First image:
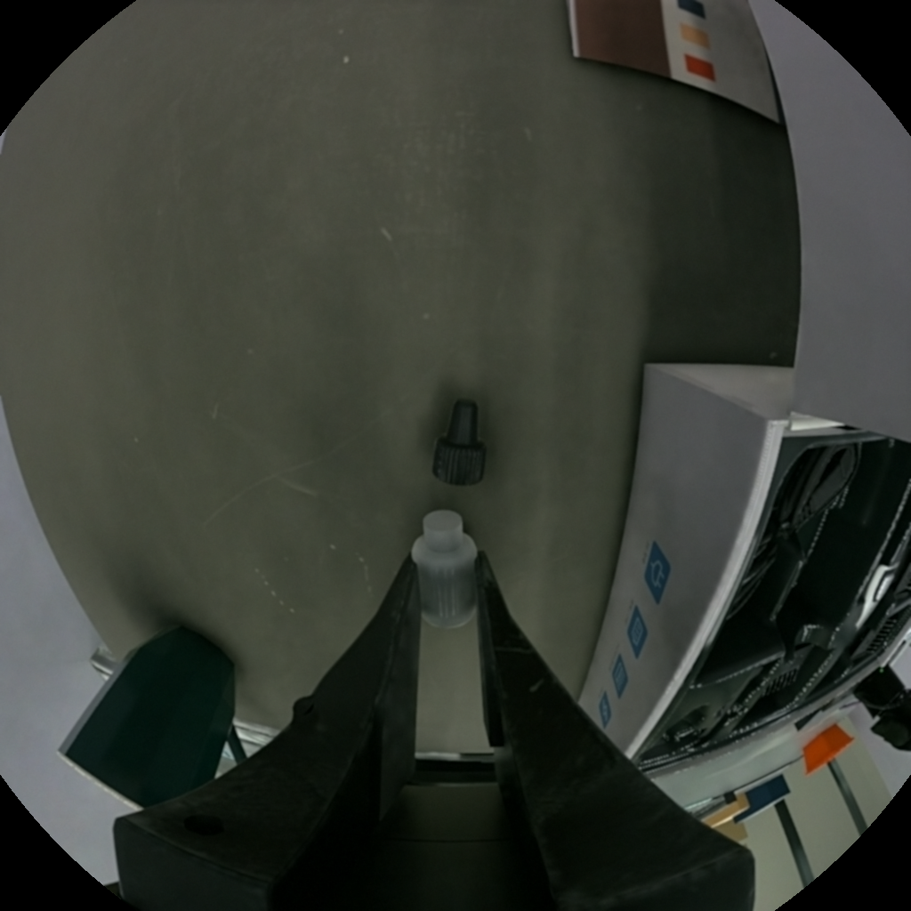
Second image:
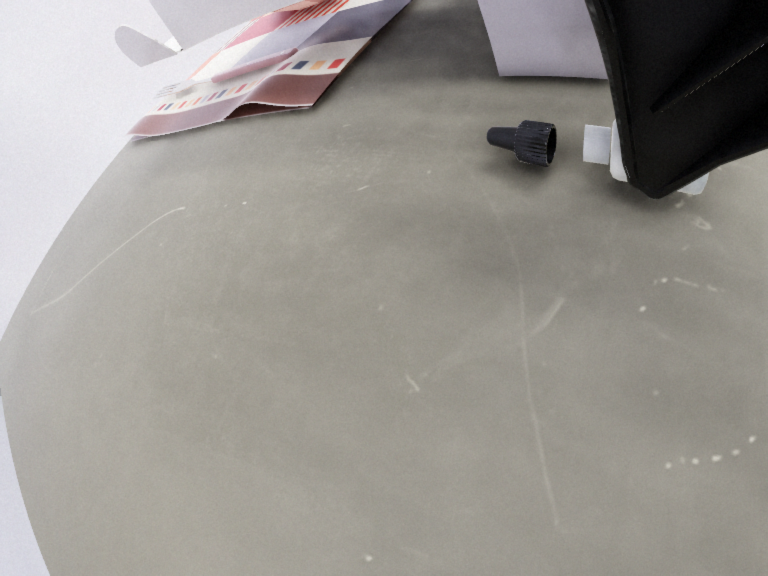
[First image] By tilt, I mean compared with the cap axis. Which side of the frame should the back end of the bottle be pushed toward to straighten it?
Left
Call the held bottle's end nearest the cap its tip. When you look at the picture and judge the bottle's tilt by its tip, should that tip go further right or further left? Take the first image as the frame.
The tip should go further right.
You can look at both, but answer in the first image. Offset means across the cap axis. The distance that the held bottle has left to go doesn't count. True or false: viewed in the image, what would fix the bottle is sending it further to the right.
True
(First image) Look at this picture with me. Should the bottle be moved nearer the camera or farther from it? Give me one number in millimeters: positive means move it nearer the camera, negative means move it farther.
-7.0 mm
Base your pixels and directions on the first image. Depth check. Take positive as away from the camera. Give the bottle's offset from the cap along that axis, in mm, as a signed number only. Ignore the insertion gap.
-7.0
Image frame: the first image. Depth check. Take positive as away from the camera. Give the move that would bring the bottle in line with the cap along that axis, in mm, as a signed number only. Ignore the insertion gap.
+7.0
